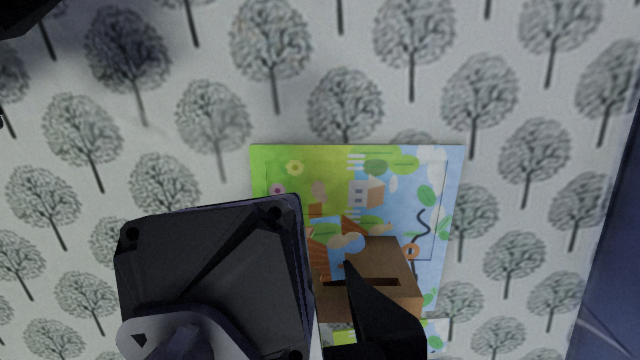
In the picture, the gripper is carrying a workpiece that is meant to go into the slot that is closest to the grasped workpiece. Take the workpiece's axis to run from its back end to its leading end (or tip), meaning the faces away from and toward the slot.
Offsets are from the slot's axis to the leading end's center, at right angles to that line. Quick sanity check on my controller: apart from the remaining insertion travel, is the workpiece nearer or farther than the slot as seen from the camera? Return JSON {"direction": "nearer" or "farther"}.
{"direction": "nearer"}
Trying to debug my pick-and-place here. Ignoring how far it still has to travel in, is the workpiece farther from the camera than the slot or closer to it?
Closer
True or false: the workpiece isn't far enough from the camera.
True
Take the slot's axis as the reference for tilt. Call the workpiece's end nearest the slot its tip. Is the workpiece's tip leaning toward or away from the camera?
It's leaning away from the camera.
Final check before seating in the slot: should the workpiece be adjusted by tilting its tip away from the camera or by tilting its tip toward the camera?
It should be adjusted by tilting its tip 3.0° toward the camera.
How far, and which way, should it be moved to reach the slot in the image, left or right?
29.8 mm right
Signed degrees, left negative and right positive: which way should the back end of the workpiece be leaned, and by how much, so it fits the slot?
+7.9°
